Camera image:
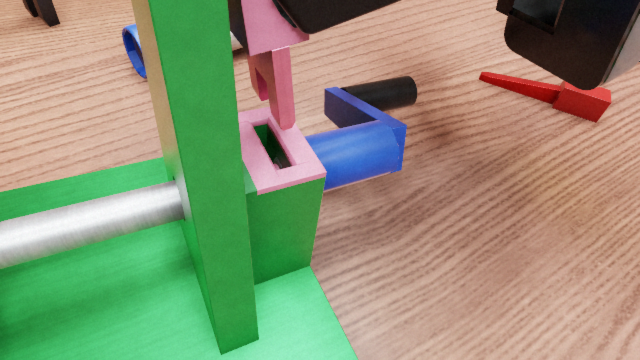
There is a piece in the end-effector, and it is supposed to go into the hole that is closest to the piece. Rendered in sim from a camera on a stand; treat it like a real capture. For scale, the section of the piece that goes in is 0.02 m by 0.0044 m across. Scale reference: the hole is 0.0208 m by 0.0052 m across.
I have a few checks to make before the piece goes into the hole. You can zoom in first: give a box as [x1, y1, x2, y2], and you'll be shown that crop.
[150, 0, 390, 240]
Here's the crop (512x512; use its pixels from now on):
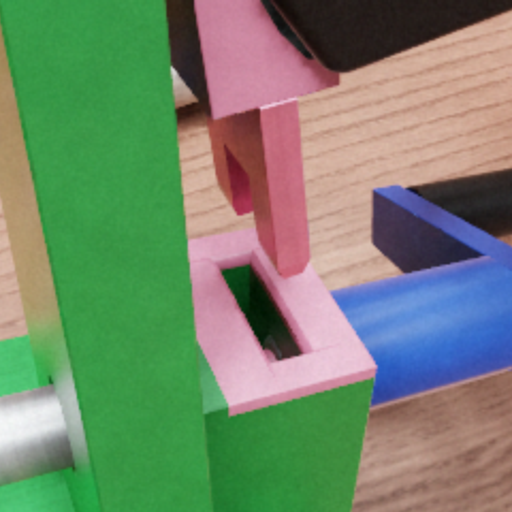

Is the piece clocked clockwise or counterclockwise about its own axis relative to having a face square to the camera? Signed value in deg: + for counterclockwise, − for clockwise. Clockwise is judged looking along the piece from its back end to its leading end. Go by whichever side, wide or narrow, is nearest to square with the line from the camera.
18

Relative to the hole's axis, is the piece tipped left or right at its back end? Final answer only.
left

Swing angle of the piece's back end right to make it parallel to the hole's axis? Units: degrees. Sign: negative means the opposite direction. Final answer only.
8

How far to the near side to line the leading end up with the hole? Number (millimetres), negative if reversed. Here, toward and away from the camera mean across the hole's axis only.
0.5

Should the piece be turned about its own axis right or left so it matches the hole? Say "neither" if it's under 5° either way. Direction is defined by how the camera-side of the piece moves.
neither
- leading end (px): (264, 235)
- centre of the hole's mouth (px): (259, 303)
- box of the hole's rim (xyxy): [213, 252, 309, 360]
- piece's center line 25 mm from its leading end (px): (239, 43)
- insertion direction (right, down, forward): [-0.11, 0.68, 0.72]
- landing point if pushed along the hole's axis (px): (261, 300)
